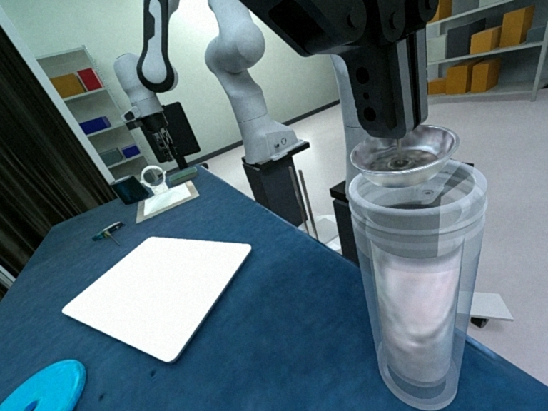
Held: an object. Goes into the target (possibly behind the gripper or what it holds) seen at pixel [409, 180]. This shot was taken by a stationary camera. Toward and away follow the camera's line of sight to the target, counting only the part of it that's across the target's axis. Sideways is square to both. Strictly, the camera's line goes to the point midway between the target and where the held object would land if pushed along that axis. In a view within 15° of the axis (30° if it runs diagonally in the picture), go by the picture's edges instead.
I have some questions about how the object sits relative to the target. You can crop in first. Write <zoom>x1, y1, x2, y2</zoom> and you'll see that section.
<zoom>280, 50, 490, 260</zoom>
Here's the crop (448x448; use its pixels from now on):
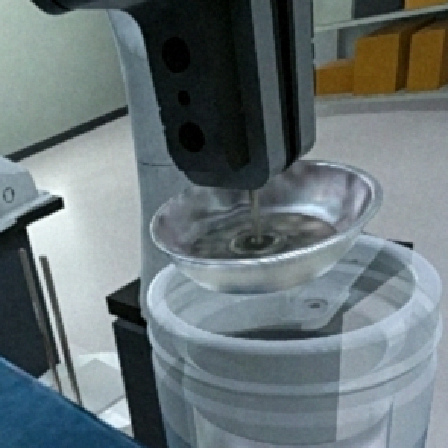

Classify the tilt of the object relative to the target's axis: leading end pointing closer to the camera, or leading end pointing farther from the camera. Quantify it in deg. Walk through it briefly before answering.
Leading end at (259, 260)
10 mm back along its center line: (256, 225)
If it were straight, that would be at (258, 222)
The difference has a component of 1.9 px closer to the camera
At about 1.63 px/mm, that's 1.9 / 1.63 = 1.2 mm
Its back end leans asin(1.2 / 10) = 7° that way, so its leading end points farther from the camera
Answer: 7° farther

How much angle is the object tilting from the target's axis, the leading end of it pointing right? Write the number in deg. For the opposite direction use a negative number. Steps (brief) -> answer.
Leading end at (259, 260)
10 mm back along its center line: (256, 225)
If it were straight, that would be at (258, 222)
The difference has a component of 2.4 px left
At about 4.77 px/mm, that's 2.4 / 4.77 = 0.5 mm
Its back end leans asin(0.5 / 10) = 3° that way, so its leading end points right
Answer: 3

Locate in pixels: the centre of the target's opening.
(276, 279)

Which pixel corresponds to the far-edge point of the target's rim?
(274, 235)

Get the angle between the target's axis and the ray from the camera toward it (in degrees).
62

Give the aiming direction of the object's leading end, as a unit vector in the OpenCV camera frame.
[0.36, 0.77, 0.53]

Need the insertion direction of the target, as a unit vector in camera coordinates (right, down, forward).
[0.27, 0.84, 0.47]

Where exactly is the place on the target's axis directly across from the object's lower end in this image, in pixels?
(276, 261)

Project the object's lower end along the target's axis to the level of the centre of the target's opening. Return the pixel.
(260, 277)

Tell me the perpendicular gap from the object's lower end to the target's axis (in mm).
3.7
